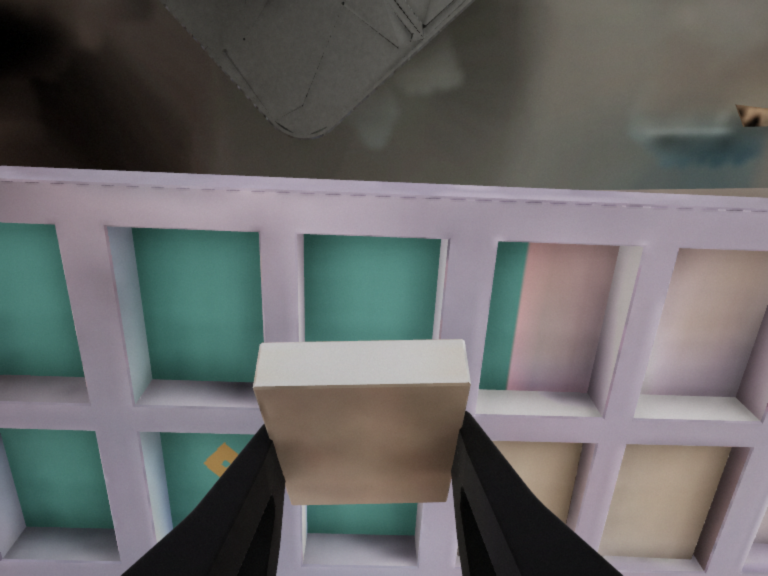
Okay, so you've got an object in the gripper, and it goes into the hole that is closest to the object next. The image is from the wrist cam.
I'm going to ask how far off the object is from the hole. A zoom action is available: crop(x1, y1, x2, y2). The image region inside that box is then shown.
crop(200, 136, 640, 576)
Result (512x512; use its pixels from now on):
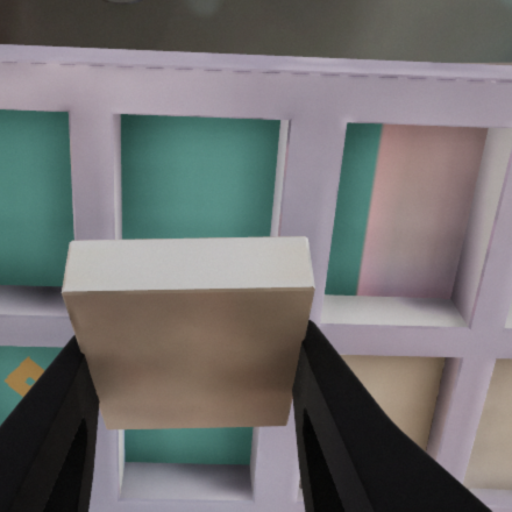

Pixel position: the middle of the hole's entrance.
(197, 225)

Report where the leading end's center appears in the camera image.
(193, 321)

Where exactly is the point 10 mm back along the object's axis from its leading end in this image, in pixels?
(193, 371)

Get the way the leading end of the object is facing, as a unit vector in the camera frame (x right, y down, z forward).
[-0.02, -0.74, 0.67]

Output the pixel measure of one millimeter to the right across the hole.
4.1

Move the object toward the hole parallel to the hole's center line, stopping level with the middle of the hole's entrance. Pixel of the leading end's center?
(196, 221)

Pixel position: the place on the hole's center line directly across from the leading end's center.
(194, 326)

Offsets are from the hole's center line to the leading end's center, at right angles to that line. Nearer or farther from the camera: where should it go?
farther

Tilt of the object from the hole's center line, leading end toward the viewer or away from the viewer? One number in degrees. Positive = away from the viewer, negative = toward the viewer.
-25

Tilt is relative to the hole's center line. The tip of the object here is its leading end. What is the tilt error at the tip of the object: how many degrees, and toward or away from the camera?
25° toward the camera

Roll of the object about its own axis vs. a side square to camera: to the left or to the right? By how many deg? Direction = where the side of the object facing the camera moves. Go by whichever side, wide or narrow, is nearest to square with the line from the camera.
Left, 2°

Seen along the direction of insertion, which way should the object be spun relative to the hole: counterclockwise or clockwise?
It should be spun clockwise.

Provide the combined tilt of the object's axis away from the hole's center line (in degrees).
25°
